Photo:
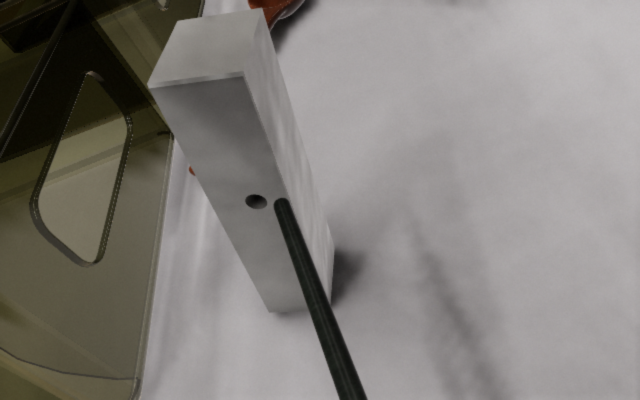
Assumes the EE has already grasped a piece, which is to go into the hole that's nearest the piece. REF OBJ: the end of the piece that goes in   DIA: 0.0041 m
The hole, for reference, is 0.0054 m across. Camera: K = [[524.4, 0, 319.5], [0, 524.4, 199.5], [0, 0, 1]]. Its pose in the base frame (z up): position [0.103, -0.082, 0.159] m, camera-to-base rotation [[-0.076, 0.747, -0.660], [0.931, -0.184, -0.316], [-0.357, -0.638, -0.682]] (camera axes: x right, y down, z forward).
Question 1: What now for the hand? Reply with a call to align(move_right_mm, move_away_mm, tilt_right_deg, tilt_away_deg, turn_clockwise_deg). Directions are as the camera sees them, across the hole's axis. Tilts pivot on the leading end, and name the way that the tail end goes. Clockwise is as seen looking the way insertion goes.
align(-5.5, 6.5, -21, 8, 0)
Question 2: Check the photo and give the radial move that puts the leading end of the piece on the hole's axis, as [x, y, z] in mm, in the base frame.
[0.0, -8.2, -2.6]
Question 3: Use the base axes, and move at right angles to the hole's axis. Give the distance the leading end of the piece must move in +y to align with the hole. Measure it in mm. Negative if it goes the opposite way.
-8.2
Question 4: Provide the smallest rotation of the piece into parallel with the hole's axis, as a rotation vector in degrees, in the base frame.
[0, -4, -22]
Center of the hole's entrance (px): x=256, y=201
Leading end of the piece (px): x=280, y=201
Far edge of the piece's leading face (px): x=279, y=207
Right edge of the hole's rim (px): x=267, y=203
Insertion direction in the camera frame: [0.08, -0.75, 0.66]
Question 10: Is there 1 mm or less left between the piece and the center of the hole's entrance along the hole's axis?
No
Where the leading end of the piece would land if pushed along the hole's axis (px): x=282, y=188
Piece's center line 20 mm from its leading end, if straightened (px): x=268, y=275
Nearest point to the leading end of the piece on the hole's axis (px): x=253, y=215
